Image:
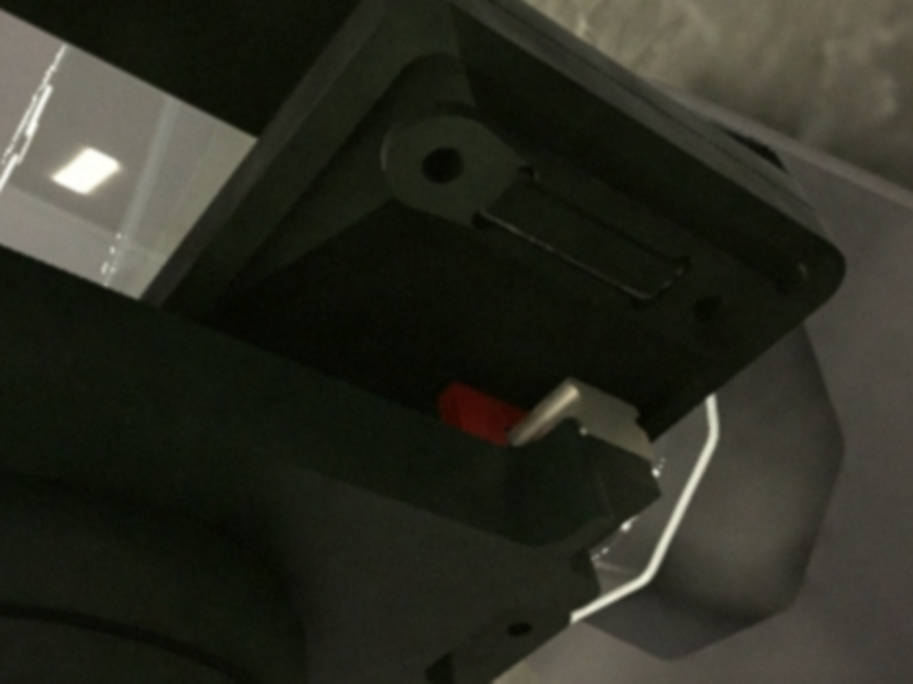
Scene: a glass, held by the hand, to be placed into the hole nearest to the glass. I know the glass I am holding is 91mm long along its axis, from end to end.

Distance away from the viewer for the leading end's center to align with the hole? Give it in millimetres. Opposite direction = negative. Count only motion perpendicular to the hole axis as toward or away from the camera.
-0.7
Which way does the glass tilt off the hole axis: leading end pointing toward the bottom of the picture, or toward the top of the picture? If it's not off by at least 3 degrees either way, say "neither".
down
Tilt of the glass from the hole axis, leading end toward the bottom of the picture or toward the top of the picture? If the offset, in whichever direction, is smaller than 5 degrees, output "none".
down
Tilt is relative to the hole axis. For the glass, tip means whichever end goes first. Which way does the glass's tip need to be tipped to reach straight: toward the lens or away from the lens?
Away from the lens, by 6.5°.
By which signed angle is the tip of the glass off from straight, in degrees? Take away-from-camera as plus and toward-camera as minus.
-6.5°
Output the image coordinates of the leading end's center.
(566,433)
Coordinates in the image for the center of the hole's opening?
(640,434)
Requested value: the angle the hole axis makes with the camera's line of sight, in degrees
37.8 degrees
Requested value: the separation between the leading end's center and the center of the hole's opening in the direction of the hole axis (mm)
18.1 mm
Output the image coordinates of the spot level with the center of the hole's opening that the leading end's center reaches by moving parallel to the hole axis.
(636,433)
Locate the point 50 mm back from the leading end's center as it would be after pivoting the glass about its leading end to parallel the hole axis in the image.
(316,433)
